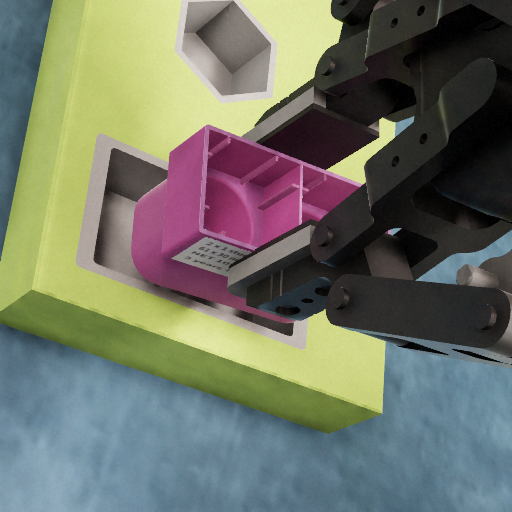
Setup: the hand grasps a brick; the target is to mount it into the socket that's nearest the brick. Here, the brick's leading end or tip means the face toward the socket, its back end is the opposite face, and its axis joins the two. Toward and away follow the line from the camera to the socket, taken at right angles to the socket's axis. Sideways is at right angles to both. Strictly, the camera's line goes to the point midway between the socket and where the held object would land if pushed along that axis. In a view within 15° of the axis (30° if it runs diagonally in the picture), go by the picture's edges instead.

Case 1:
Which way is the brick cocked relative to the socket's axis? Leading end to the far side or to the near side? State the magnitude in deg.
0 deg
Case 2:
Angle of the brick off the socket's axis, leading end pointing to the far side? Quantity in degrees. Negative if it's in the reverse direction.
0
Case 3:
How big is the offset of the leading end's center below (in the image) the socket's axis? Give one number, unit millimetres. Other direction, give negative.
6
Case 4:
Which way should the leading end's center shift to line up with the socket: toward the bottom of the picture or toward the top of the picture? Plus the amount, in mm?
6 mm up
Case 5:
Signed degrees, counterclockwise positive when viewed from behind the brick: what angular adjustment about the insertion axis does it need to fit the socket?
-4
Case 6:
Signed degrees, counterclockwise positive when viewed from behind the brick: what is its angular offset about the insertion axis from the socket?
+4
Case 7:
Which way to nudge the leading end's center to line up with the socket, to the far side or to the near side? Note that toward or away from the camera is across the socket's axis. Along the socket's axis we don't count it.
far side
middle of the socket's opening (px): [204, 244]
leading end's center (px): [221, 259]
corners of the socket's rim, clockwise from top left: [111, 146], [301, 227], [292, 337], [92, 262]
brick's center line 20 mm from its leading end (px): [262, 235]
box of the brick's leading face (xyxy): [127, 185, 305, 330]
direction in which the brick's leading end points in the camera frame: [-0.57, 0.33, 0.75]
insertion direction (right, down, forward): [-0.58, 0.33, 0.75]
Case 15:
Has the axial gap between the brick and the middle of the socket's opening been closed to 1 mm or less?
no
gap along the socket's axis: 7 mm
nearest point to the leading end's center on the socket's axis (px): [217, 235]
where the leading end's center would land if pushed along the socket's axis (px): [208, 267]
